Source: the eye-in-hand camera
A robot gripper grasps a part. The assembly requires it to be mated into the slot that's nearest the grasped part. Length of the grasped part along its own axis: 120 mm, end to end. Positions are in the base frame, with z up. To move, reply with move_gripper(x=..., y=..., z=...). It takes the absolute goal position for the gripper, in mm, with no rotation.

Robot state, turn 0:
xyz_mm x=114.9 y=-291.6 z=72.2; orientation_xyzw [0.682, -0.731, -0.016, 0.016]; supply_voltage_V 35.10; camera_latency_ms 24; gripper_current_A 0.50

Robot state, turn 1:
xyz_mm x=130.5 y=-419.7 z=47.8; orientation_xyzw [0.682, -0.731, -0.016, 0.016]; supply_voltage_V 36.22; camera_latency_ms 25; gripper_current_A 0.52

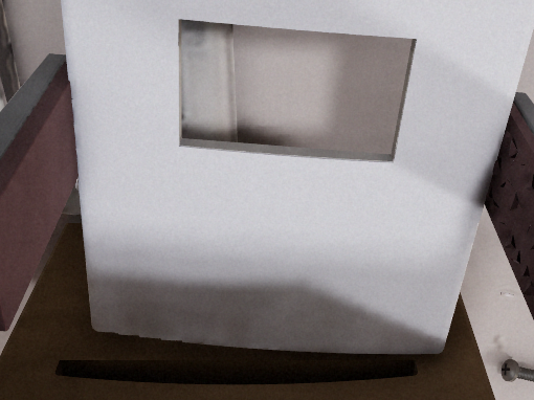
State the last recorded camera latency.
25 ms
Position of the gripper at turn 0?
x=114.9 y=-291.6 z=72.2
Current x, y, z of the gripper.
x=130.5 y=-419.7 z=47.8
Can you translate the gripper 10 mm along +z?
move_gripper(x=130.5, y=-419.7, z=57.8)
